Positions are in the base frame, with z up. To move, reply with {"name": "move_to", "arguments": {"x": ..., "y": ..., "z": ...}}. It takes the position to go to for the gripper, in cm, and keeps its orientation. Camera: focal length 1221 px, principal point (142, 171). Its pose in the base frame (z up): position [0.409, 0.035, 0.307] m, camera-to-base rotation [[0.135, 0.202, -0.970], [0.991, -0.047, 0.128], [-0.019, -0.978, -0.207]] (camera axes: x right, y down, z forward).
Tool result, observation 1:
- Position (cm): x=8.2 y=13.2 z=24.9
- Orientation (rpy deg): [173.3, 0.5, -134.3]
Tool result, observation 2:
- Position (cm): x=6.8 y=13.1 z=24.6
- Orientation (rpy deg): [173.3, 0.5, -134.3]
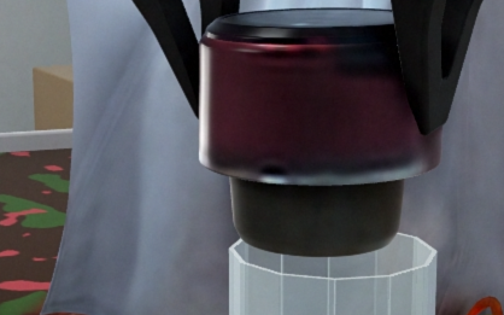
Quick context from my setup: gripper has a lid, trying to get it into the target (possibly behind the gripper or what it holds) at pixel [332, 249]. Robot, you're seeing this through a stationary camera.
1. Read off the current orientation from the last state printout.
[173.3, 0.5, -134.3]
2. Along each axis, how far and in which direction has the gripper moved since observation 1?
x=-1.4 y=-0.1 z=-0.3
